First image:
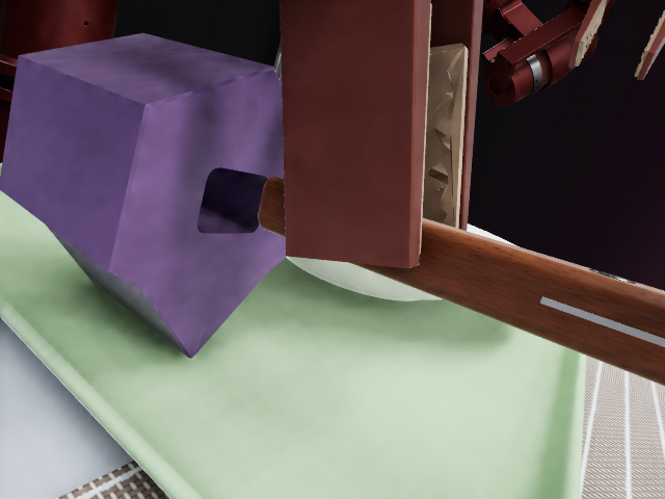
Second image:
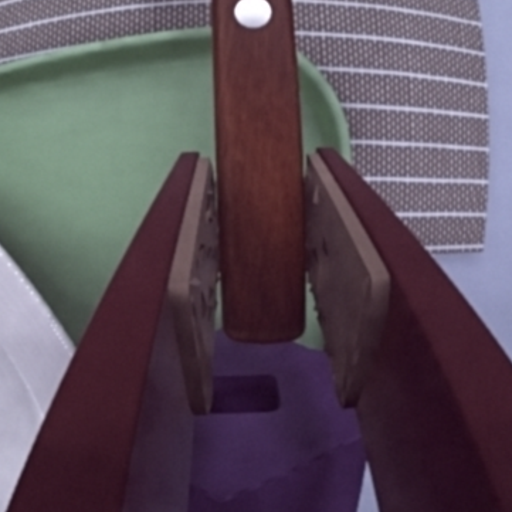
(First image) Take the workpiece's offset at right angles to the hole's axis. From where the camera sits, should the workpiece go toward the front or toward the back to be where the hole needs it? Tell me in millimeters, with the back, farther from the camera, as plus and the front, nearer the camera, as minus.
+9.4 mm
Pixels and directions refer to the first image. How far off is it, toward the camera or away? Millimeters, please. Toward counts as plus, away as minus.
+9.4 mm
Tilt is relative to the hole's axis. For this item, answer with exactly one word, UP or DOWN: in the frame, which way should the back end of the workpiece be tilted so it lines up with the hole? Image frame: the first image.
DOWN
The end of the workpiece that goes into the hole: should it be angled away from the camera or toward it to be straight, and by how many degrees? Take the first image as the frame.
Toward the camera, 2.6°
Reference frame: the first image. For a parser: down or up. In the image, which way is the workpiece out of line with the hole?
up
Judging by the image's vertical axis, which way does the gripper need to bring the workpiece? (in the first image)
Down
